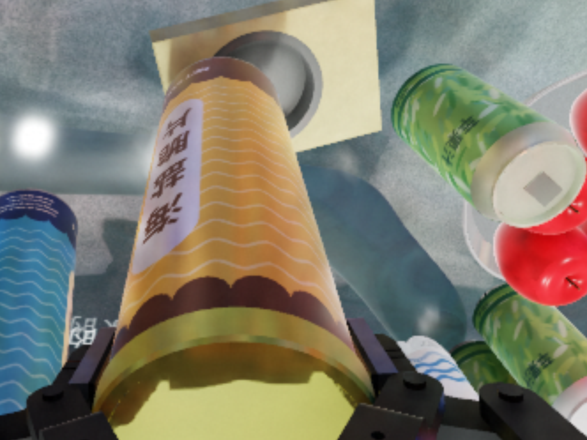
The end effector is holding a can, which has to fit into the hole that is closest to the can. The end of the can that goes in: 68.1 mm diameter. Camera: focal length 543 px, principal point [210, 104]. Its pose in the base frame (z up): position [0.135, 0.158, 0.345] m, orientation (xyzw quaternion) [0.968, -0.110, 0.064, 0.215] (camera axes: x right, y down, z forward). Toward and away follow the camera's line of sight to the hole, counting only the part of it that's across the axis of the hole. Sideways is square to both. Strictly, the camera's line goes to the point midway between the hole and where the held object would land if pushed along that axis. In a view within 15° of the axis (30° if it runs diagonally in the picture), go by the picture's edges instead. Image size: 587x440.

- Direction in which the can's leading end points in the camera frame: [0.00, -0.39, 0.92]
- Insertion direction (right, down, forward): [-0.17, -0.40, 0.90]
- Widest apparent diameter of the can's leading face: 117 px
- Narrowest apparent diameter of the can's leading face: 107 px
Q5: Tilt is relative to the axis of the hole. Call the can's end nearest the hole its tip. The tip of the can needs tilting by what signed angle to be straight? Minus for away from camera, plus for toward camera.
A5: +5.8°
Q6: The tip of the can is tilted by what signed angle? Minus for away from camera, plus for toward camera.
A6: -5.8°
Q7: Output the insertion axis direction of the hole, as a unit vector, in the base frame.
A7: [0.00, 0.00, -1.00]
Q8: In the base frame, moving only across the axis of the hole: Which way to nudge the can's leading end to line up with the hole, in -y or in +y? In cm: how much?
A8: 0.92 cm -y
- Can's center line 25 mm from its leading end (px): [222, 131]
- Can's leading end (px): [221, 112]
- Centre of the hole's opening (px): [261, 93]
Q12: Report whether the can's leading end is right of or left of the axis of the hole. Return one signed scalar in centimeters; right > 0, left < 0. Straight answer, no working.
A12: -2.66
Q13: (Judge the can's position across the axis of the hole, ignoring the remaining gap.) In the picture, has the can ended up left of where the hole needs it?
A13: Yes
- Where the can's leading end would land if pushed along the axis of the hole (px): [212, 91]
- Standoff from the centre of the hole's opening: 3.08 cm
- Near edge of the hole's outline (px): [236, 47]
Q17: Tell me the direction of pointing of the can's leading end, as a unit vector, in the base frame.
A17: [0.17, -0.05, -0.98]
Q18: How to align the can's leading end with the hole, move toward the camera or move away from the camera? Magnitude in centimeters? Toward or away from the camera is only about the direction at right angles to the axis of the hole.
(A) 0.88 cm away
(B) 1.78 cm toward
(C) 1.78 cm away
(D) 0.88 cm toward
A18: C
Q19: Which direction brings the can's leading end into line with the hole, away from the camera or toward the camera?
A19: Away
